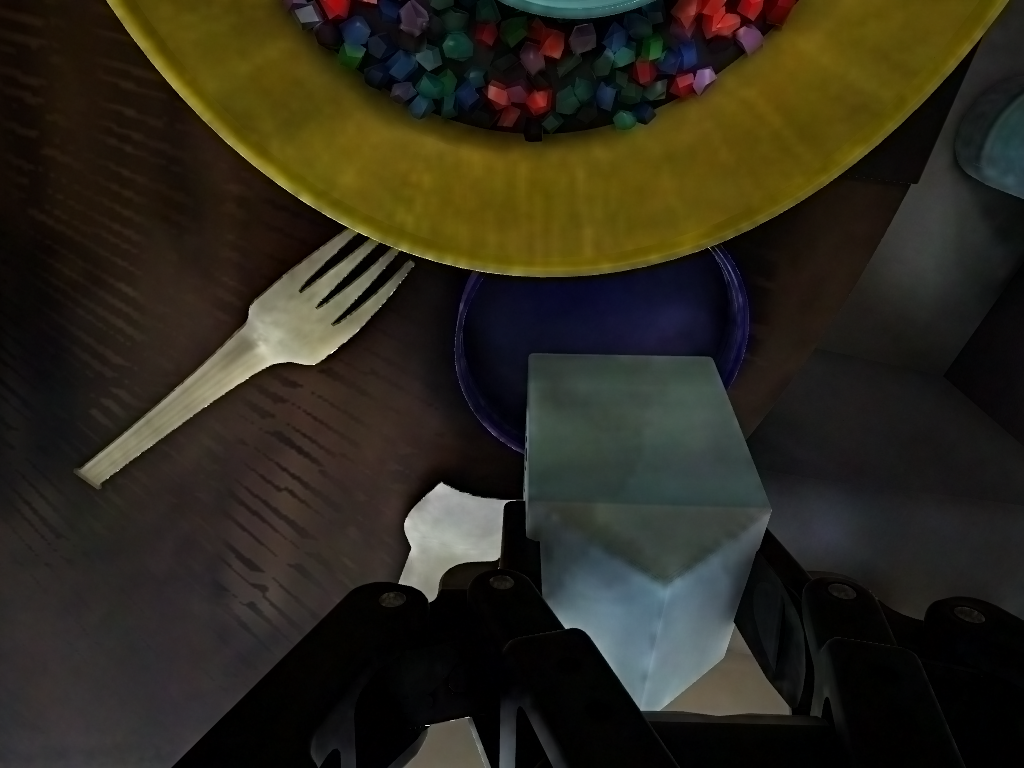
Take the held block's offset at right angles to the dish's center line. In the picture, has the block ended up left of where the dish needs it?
Yes
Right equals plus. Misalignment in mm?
-5 mm
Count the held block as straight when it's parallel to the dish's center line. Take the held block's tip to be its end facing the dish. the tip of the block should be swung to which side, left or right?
left
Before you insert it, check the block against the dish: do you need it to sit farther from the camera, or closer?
Closer
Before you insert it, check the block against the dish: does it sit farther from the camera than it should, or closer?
Farther
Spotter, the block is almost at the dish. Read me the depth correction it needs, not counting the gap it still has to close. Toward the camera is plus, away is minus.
+8 mm
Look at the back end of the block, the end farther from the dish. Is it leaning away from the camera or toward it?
Away
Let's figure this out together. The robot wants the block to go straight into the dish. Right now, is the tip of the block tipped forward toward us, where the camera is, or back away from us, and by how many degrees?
Forward toward us, 2 degrees.
